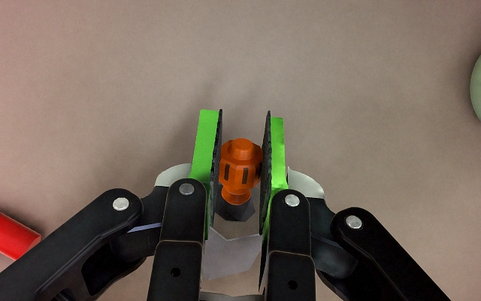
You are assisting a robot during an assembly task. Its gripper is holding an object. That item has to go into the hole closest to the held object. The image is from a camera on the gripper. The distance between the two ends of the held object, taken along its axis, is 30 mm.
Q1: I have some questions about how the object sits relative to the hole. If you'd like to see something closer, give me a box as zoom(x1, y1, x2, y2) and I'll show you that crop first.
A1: zoom(140, 100, 300, 260)
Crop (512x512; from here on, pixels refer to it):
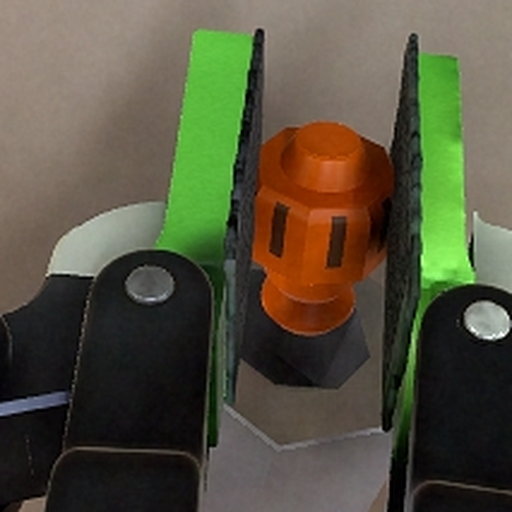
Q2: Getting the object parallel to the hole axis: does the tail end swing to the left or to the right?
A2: right
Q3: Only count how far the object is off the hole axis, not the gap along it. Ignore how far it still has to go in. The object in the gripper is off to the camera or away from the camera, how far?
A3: To the camera, 3 mm.
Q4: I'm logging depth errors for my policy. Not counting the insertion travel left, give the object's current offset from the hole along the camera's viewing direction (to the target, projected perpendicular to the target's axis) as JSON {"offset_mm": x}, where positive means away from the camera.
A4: {"offset_mm": -3}
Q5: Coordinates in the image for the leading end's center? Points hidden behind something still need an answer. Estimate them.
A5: [306, 311]
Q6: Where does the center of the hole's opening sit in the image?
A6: [293, 327]
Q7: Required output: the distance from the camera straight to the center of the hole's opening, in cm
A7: 18.1 cm
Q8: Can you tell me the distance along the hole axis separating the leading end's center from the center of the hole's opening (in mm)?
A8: 7
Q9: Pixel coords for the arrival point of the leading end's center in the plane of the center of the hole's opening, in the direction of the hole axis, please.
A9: [291, 343]
